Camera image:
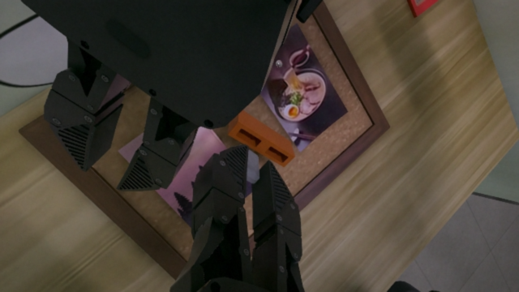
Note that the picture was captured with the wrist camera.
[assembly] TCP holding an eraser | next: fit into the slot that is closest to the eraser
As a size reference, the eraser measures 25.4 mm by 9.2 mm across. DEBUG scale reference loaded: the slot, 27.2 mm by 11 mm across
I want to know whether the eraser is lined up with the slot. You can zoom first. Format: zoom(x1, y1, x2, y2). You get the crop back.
zoom(180, 110, 280, 210)
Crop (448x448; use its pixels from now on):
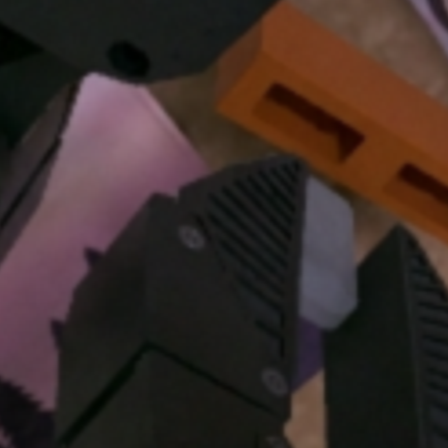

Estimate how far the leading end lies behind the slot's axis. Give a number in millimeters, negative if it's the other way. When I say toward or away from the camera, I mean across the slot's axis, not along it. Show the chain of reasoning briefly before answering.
Leading end at (300, 189), slot at (308, 125)
Gap along the axis ≈ 9.2 mm
Pushed straight in, it lands at (299, 166)
Its miss has a component of 41.1 px away from the viewer
Scale that way ≈ 3.39 px/mm
Offset = 41.1 / 3.39 = 12.1 mm
Answer: 12.1

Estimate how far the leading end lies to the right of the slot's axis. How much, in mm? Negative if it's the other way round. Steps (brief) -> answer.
Leading end at (300, 189), slot at (308, 125)
Gap along the axis ≈ 9.2 mm
Pushed straight in, it lands at (299, 166)
Its miss has a component of 10.6 px to the left
Scale that way ≈ 4.13 px/mm
Offset = 10.6 / 4.13 = 2.6 mm
Answer: -2.6

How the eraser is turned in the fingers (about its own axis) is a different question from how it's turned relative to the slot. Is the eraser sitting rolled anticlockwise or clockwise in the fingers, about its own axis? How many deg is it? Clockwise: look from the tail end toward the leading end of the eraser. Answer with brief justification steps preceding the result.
Across its leading end, its midline runs from (260, 162) to (338, 214)
Square in the fingers, that would run from (259, 163) to (339, 214)
So it's rolled about 1° clockwise
Answer: Clockwise, 1°

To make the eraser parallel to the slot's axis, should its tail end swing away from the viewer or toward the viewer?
Away
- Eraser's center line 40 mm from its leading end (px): (303, 288)
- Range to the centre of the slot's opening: 23.9 cm
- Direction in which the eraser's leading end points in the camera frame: [-0.07, -0.48, 0.87]
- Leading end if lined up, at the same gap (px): (309, 146)
